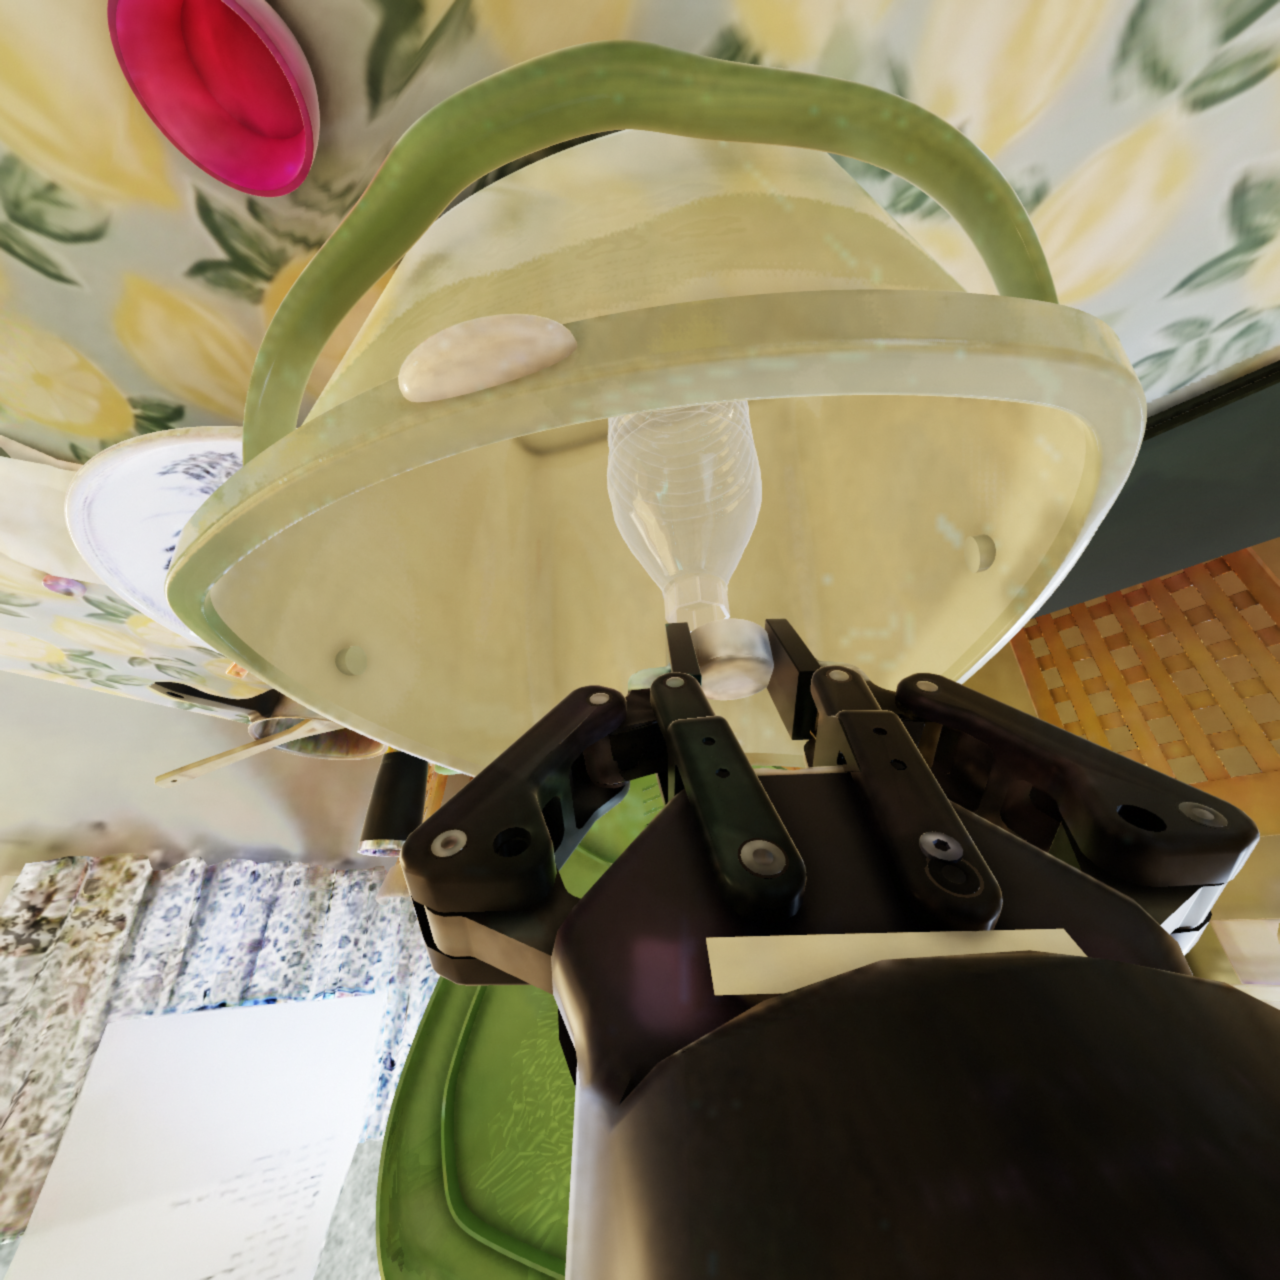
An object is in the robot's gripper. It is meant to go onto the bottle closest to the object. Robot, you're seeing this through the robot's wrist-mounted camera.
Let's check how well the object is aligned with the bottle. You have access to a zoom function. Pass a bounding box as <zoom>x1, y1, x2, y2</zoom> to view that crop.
<zoom>620, 520, 850, 750</zoom>
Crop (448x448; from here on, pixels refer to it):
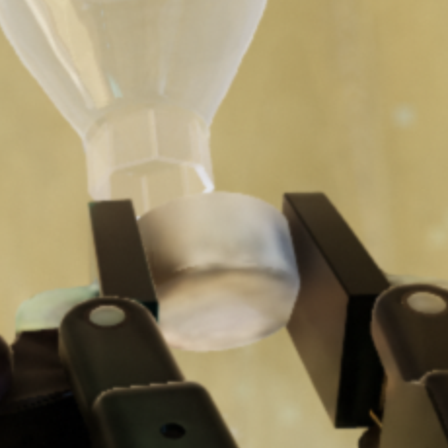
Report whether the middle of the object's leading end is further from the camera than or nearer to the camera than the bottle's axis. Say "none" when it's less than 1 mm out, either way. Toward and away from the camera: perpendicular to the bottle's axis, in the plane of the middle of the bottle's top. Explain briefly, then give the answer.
Leading end at (204, 239), bottle at (151, 190)
Gap along the axis ≈ 16.6 mm
Pushed straight on, it lands at (194, 157)
Its miss has a component of 28.1 px nearer to the camera
Scale that way ≈ 2.97 px/mm
Offset = 28.1 / 2.97 = 9.5 mm
=> nearer
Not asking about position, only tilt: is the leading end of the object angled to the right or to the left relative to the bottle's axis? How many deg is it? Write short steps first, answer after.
Leading end at (204, 239)
10 mm back along its center line: (212, 290)
If it were straight, that would be at (211, 293)
The difference has a component of 1.2 px to the right
At about 6.24 px/mm, that's 1.2 / 6.24 = 0.2 mm
Its back end leans asin(0.2 / 10) = 1° that way, so its leading end points to the left
=> 1 deg left
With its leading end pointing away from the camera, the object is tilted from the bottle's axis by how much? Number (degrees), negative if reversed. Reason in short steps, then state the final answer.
If it were straight, the object would be seen about 61° from end-on
It's seen about 56° from end-on
Its back end leans 61 - 56 = 5° nearer to the camera, so its leading end points further from the camera
=> 5
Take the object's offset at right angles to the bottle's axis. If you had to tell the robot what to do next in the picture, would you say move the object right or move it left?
I'd say move it left.
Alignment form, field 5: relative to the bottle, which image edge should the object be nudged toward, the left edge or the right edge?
Left edge
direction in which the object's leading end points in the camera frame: [-0.03, -0.81, 0.58]
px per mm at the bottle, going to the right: 5.4
